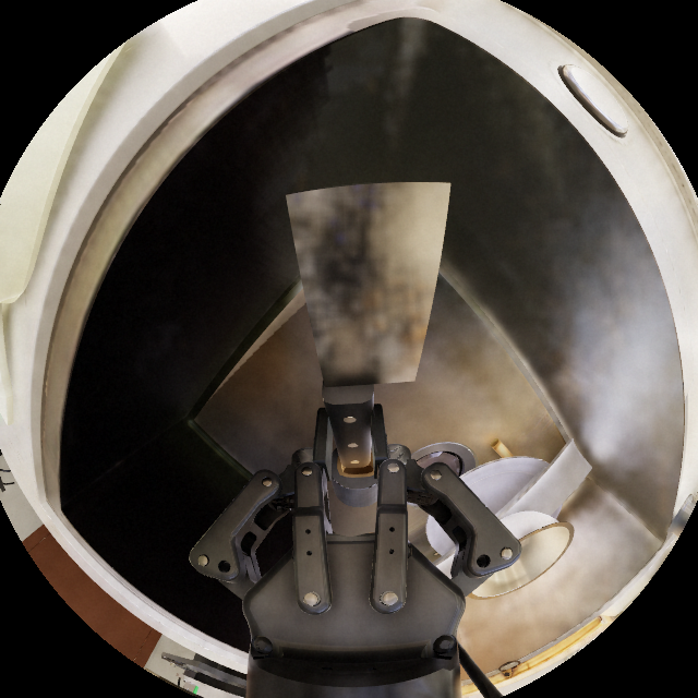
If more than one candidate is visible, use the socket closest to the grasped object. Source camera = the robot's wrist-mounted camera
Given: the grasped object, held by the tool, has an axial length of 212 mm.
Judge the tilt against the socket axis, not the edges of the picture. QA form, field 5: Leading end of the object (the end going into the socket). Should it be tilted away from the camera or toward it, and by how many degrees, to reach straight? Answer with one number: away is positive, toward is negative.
-14°

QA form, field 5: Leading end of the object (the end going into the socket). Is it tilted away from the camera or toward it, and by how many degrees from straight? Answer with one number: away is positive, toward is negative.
14°

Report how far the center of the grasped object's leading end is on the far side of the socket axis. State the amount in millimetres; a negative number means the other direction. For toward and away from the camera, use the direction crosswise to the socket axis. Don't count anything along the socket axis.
4

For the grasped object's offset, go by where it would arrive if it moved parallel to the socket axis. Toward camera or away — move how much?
4 mm toward the camera.

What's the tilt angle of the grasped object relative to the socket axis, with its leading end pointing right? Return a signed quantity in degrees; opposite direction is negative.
1
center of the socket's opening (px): (357, 463)
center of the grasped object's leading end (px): (355, 456)
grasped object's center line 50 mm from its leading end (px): (352, 436)
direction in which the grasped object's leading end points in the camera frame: [0.06, 0.66, 0.75]
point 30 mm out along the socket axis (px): (356, 444)
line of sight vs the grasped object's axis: 18°
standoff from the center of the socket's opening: 5 mm
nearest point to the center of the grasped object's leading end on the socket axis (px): (357, 460)
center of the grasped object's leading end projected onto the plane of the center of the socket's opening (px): (355, 459)
